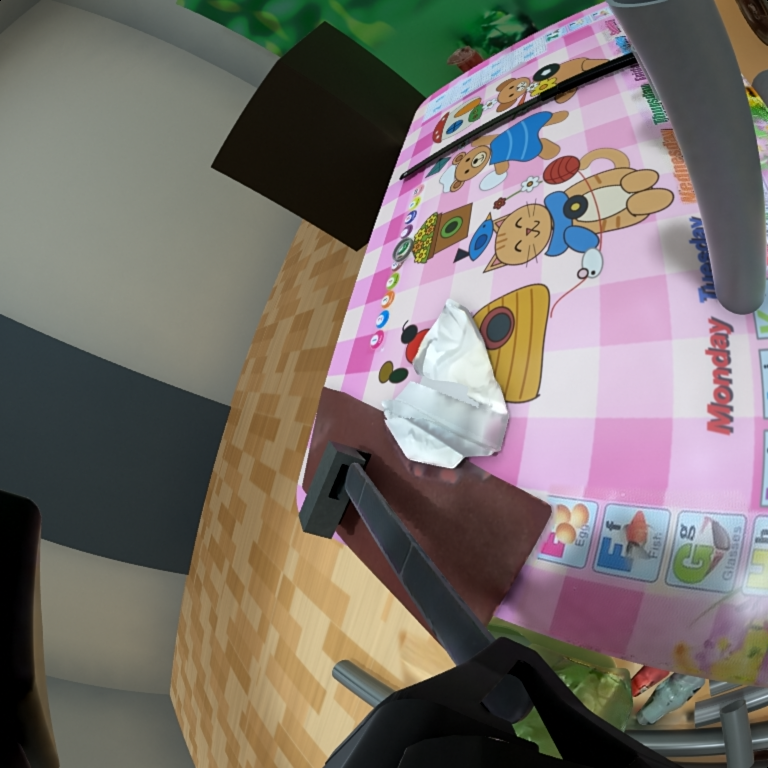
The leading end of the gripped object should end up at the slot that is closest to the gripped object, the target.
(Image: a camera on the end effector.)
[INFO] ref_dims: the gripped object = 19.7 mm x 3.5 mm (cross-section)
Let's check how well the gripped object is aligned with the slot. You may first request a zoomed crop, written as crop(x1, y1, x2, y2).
crop(300, 410, 420, 530)
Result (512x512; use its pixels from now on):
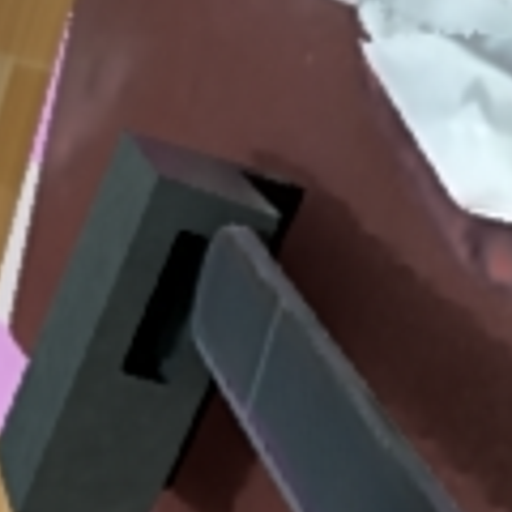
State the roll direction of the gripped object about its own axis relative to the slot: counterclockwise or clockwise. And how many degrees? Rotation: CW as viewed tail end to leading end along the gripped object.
counterclockwise, 7.3 degrees
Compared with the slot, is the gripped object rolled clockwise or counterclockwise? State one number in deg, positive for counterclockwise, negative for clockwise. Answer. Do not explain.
7.3
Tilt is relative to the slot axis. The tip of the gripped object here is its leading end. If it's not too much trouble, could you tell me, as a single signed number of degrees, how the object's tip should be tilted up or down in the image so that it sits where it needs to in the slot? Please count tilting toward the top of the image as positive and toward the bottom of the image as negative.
-4.9°
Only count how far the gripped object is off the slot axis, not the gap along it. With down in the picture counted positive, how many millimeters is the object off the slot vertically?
-7 mm
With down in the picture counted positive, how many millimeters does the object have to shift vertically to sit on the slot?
7 mm
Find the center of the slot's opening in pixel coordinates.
(174,309)
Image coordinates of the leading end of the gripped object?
(211,267)
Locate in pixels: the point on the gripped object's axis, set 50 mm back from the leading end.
(317,429)
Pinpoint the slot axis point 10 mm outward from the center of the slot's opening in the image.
(189,333)
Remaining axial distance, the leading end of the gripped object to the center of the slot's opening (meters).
0.001 m
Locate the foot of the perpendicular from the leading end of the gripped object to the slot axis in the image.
(176,311)
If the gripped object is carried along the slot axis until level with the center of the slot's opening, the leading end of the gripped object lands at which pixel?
(210,265)
